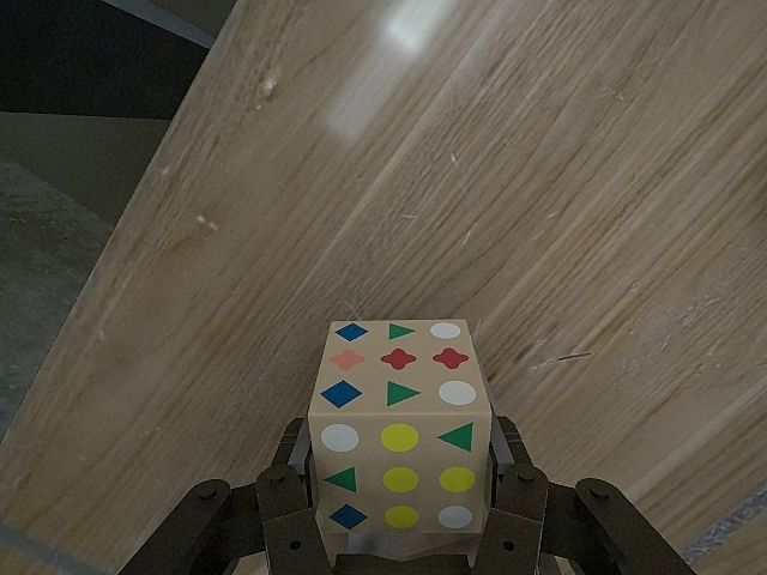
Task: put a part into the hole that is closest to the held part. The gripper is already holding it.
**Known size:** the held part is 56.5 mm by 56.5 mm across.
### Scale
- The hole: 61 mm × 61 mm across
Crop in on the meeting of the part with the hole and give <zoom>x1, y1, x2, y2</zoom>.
<zoom>280, 245, 610, 575</zoom>
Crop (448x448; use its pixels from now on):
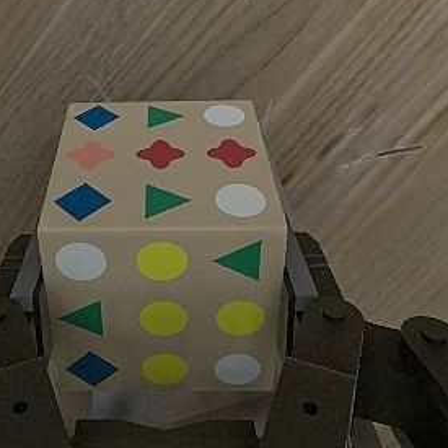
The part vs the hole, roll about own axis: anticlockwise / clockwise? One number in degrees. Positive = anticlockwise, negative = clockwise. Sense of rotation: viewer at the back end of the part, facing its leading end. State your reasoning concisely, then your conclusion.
Across its leading end, its midline runs from (72, 306) to (256, 305)
Matched to the hole, that would run from (72, 308) to (255, 303)
So it's rolled about 2° clockwise
=> -2
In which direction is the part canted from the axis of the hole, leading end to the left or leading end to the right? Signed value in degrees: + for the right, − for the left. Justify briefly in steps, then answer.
Leading end at (163, 305)
50 mm back along its center line: (161, 173)
If it were straight, that would be at (98, 173)
The difference has a component of 54.5 px to the right
At about 3.65 px/mm, that's 54.5 / 3.65 = 14.9 mm
Its back end leans asin(14.9 / 50) = 17° that way, so its leading end points to the left
=> -17
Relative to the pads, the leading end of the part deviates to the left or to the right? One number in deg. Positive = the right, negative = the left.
0
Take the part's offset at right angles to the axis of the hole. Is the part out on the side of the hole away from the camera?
No
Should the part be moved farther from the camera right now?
Yes
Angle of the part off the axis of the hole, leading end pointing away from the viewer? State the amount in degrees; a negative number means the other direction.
13
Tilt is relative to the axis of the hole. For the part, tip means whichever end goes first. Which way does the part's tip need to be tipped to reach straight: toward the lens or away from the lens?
Toward the lens, by 13°.
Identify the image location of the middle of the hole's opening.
(183, 330)
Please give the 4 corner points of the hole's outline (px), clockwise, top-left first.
(103, 290), (258, 240), (297, 386), (87, 445)
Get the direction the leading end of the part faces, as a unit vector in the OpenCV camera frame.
[0.03, 0.90, 0.44]
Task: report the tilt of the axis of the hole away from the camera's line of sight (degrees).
48
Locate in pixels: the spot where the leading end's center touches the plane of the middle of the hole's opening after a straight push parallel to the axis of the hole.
(181, 341)
